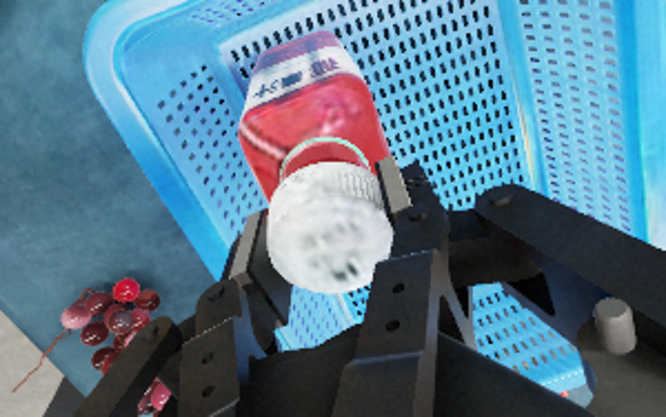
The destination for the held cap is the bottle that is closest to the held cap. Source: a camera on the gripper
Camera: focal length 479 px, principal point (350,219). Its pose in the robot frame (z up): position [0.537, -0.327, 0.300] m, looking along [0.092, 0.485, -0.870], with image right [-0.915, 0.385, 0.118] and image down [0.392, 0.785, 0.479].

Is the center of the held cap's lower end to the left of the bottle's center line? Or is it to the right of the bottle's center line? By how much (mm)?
left, 0.1 mm
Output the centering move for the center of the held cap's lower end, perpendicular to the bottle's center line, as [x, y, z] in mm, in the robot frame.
[0.4, 2.1, 0.0]
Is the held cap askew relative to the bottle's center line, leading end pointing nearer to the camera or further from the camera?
nearer
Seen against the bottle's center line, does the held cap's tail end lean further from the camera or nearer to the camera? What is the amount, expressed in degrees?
further, 9 degrees
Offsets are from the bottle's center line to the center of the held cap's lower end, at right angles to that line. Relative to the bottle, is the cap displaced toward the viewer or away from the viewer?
Toward the viewer
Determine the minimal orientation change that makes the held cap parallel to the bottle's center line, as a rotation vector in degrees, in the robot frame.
[8, -5, 0]
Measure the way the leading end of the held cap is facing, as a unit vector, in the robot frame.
[-0.08, -0.13, -0.99]
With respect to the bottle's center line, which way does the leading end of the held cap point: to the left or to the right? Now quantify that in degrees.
right, 3 degrees
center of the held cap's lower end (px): (331,215)
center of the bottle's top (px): (329,202)
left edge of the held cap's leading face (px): (270,224)
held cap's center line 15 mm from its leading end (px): (334,245)
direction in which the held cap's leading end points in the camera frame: [-0.09, -0.61, 0.79]
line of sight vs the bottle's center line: 27 degrees
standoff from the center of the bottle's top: 13.1 mm
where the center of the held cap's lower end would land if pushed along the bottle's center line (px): (328,197)
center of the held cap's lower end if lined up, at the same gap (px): (332,220)
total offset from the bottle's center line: 2.1 mm
